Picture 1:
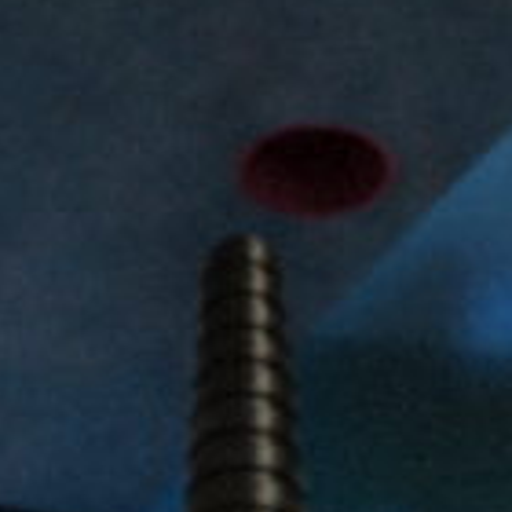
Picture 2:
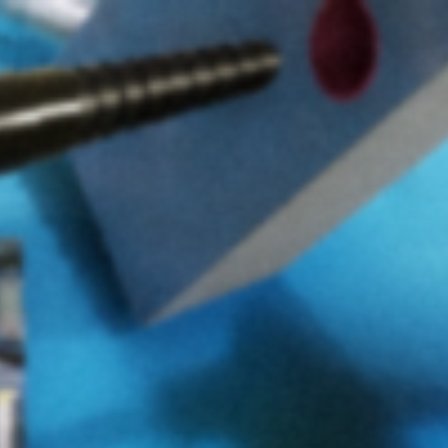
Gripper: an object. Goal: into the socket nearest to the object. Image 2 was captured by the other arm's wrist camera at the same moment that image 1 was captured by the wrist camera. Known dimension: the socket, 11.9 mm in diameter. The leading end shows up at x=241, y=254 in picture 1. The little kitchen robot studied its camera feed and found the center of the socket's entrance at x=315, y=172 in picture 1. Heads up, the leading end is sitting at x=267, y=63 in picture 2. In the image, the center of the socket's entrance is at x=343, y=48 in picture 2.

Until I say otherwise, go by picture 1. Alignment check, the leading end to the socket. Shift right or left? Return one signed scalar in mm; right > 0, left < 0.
6.1
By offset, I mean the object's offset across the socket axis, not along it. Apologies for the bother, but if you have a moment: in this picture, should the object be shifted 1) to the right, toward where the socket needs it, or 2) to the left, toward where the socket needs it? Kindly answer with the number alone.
1
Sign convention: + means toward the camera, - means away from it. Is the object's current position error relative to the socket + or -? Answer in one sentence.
The error is -.
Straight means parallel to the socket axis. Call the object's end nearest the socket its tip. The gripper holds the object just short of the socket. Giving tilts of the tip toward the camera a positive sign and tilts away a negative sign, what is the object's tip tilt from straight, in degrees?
-9°
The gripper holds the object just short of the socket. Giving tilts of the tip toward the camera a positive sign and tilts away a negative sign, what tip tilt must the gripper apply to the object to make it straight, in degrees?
+9°
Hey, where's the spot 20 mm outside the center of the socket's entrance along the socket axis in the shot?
x=319, y=356
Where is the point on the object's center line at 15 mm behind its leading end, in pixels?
x=243, y=379
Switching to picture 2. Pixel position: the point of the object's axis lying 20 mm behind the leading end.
x=150, y=90
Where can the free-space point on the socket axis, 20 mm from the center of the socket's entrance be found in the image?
x=216, y=96
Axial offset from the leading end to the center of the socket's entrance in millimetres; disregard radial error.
6.4 mm
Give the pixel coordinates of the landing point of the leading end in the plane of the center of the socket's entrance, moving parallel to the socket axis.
x=306, y=48
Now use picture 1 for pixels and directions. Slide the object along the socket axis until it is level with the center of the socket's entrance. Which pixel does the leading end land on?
x=241, y=199
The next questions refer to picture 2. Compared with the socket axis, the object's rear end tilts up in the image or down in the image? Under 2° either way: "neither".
up
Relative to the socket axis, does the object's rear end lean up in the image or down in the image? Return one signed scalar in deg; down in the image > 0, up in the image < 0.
-6
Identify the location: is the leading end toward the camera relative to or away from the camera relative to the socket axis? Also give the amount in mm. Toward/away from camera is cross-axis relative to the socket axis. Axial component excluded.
6.9 mm away
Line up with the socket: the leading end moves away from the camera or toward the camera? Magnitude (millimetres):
6.9 mm toward
